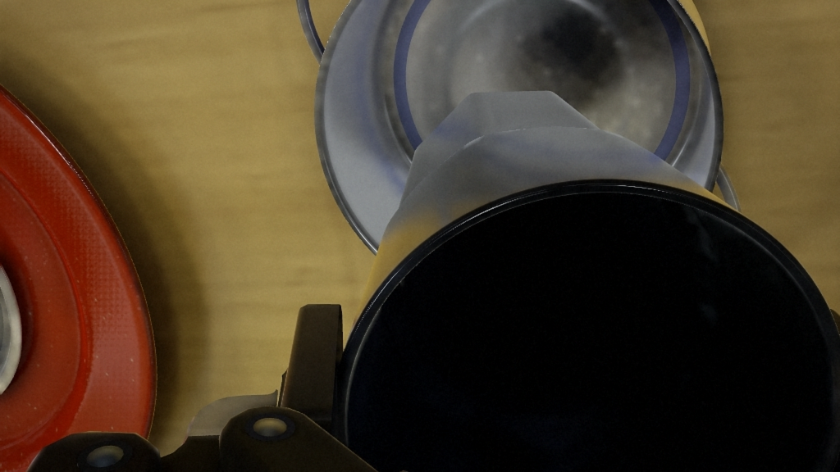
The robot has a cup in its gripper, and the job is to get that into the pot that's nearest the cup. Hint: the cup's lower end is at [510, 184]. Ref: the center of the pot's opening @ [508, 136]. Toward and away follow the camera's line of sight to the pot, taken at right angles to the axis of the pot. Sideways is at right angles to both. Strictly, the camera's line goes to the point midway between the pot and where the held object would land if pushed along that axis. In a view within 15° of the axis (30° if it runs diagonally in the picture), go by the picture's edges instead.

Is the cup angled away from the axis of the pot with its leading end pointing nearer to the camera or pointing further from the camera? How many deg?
10 degrees further
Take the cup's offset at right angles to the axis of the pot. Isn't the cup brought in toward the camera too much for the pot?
No
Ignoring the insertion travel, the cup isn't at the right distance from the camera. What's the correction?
Bring it closer to the camera.
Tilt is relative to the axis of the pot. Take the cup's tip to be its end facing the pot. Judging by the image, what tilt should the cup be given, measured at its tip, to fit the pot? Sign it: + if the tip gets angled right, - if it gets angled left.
11°
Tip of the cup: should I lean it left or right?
Right.
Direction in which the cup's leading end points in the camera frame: [0.00, -0.33, 0.94]
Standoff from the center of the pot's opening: 11.2 mm
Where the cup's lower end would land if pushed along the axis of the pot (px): [516, 170]
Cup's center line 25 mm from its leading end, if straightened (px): [493, 218]
